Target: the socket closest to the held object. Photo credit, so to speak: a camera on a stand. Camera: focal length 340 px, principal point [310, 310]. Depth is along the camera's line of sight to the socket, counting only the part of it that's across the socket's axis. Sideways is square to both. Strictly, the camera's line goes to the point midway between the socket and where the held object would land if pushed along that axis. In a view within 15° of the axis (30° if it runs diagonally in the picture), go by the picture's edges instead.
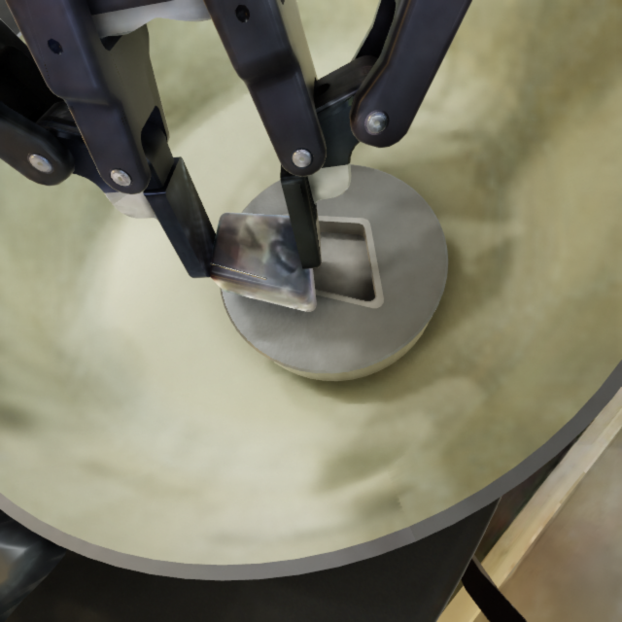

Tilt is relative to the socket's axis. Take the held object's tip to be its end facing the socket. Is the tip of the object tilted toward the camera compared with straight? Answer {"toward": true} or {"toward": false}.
{"toward": true}
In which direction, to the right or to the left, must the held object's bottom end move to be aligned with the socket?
Right
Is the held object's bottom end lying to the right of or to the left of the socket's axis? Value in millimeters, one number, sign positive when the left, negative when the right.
23.1
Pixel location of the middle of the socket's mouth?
[326, 257]
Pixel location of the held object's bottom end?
[272, 270]
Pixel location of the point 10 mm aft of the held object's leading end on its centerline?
[265, 258]
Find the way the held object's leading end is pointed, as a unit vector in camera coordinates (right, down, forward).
[0.16, 0.36, 0.92]
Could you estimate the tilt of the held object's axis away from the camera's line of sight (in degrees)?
32
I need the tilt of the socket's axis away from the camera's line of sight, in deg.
28
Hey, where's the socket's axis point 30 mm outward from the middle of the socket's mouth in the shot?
[315, 217]
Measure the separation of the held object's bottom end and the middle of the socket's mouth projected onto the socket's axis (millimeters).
4.9
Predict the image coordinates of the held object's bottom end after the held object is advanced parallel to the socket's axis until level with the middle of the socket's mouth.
[275, 275]
